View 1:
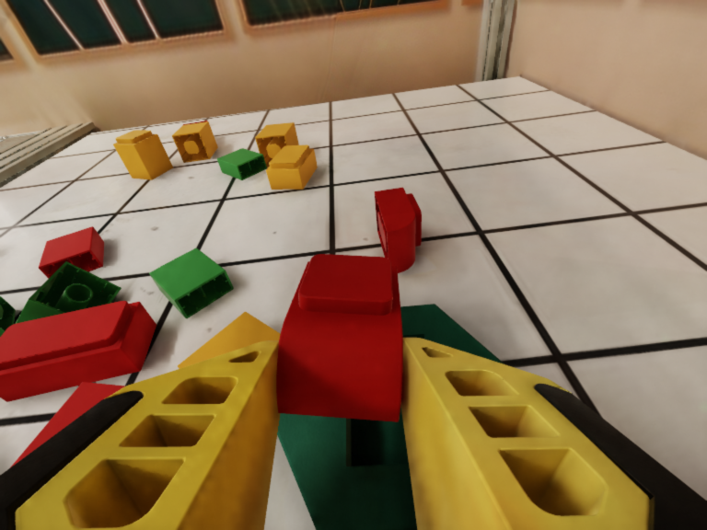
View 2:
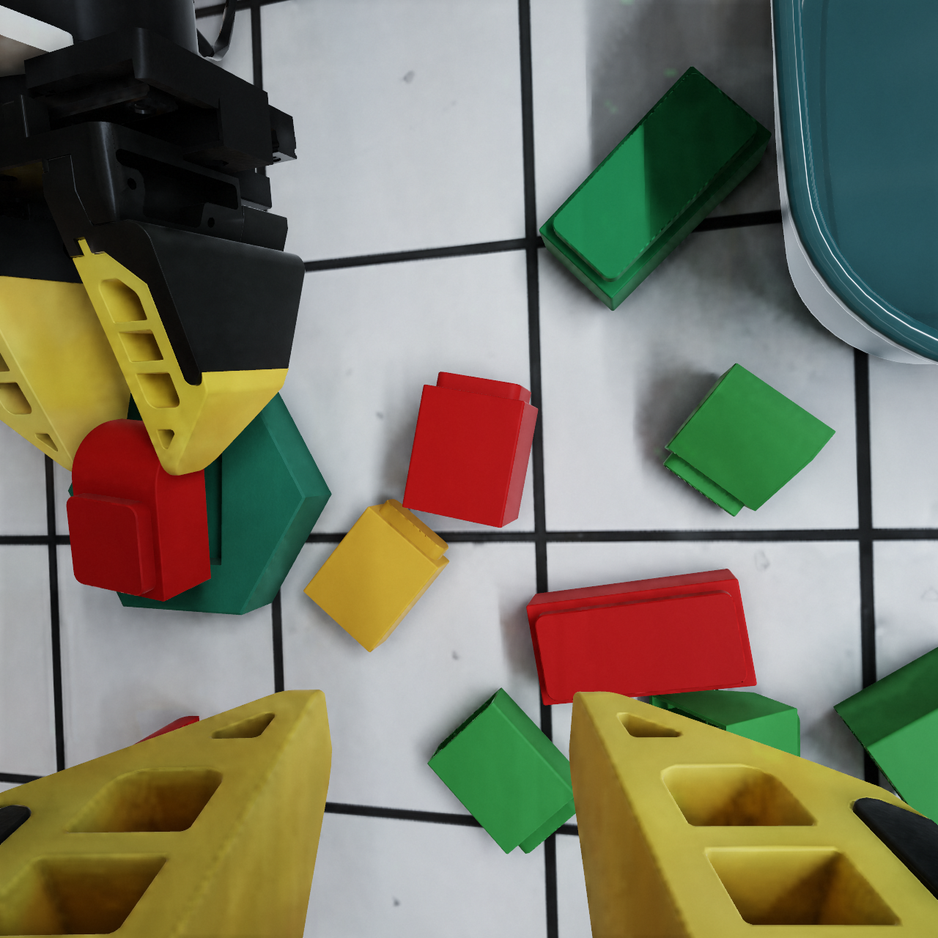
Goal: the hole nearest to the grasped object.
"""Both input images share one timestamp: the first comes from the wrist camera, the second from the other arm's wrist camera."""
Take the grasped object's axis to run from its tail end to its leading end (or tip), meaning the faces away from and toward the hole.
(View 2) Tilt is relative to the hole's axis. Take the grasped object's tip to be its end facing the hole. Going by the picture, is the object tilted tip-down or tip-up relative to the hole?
tip-up
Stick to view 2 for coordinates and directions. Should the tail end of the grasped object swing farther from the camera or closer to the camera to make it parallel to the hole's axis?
closer
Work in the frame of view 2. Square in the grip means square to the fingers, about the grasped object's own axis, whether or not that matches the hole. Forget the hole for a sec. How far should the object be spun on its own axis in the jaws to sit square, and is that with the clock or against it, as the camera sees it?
6 degrees against the clock
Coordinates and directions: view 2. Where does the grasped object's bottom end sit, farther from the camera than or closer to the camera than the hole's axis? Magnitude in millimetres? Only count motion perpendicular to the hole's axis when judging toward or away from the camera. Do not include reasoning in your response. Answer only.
13 mm closer
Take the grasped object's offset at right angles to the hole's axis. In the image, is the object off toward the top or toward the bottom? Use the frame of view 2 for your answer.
Bottom
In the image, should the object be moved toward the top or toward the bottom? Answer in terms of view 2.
Top
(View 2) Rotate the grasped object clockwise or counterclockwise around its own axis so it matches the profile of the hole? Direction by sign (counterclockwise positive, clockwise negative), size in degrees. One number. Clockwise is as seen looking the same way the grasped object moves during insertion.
+4
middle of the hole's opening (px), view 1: (391, 390)
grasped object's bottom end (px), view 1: (345, 352)
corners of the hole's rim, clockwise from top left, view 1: (346, 340), (424, 333), (452, 460), (345, 466)
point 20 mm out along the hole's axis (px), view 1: (388, 358)
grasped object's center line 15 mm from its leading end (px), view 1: (345, 314)
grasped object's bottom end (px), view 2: (166, 498)
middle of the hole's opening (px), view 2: (180, 493)
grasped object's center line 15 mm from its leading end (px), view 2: (126, 510)
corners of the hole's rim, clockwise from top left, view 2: (140, 424), (222, 424), (221, 565), (139, 560)
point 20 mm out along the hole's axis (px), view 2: (140, 497)
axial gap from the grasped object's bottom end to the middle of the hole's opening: 25 mm
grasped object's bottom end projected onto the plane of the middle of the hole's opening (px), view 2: (214, 494)
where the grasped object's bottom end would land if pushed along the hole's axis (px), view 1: (354, 393)
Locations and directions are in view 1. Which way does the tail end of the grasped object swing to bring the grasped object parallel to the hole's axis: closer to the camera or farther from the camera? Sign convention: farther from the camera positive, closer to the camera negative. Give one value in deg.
-10
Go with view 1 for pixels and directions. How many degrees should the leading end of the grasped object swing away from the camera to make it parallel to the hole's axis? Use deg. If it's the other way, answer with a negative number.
+10
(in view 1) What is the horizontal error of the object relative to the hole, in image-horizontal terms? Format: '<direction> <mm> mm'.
left 14 mm
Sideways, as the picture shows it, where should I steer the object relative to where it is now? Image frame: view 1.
Further right
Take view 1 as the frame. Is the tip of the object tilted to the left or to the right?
The tip is tilted to the left.
